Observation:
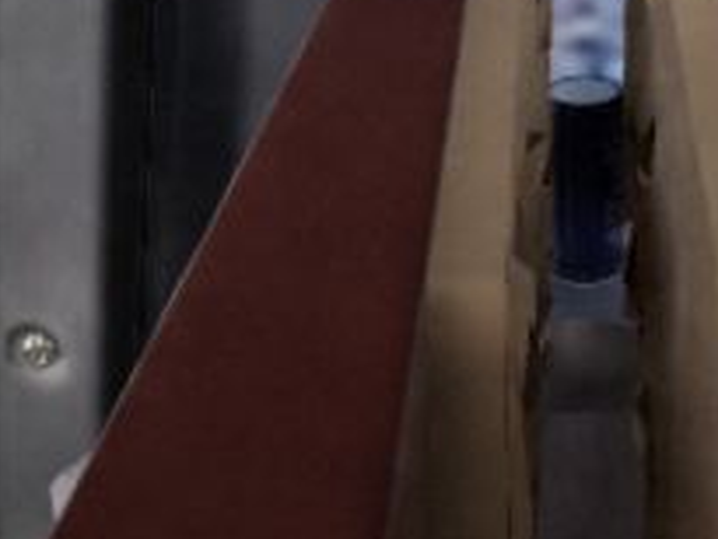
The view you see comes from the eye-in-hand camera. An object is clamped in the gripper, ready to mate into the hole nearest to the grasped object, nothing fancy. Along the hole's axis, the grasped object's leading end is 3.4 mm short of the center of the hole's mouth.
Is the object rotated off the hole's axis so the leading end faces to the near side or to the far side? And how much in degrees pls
1.8 degrees to the near side
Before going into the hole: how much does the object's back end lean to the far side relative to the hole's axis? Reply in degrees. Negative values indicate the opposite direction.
1.8
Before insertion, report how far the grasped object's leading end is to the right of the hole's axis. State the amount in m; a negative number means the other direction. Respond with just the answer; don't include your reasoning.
0.0001
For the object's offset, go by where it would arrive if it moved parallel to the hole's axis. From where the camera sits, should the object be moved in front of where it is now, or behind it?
in front
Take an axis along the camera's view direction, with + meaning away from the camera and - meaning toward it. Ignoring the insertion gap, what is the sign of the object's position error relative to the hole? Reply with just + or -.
+
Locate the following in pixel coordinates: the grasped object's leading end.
(585, 267)
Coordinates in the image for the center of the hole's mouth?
(581, 364)
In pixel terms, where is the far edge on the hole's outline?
(582, 317)
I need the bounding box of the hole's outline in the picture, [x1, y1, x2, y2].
[501, 317, 660, 416]
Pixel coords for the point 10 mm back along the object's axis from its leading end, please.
(584, 106)
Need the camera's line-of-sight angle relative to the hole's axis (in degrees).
54.0
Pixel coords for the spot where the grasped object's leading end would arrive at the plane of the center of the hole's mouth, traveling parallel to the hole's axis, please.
(584, 319)
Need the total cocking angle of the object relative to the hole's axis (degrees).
2.1
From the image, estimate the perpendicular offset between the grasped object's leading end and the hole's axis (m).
0.0043
